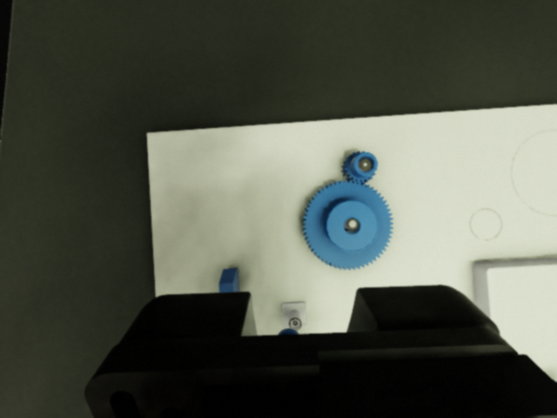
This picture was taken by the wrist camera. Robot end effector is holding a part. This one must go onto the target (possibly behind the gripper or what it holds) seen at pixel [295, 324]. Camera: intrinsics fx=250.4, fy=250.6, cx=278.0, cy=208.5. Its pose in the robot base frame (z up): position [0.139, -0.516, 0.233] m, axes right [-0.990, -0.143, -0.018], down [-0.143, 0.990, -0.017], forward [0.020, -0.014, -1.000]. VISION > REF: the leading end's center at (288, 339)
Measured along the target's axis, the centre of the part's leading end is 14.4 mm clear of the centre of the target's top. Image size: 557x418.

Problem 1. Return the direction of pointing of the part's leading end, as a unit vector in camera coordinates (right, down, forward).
[-0.01, -0.05, 1.00]

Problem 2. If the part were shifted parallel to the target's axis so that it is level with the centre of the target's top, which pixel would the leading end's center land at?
(288, 328)

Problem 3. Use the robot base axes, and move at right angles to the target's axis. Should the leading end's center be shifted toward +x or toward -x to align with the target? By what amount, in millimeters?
4.3 mm -x

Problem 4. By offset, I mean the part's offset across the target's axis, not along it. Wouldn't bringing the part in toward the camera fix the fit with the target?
Yes

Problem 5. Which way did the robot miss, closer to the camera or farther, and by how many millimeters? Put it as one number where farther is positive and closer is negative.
+2.4 mm

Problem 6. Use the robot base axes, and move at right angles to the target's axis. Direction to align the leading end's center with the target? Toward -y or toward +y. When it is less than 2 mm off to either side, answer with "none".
-y

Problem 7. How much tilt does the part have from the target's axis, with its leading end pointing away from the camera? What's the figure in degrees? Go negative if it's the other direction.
-4

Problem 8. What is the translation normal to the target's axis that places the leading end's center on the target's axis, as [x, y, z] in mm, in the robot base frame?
[-4.3, -3.4, 0.0]

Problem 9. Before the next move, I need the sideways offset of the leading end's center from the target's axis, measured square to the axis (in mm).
5.5
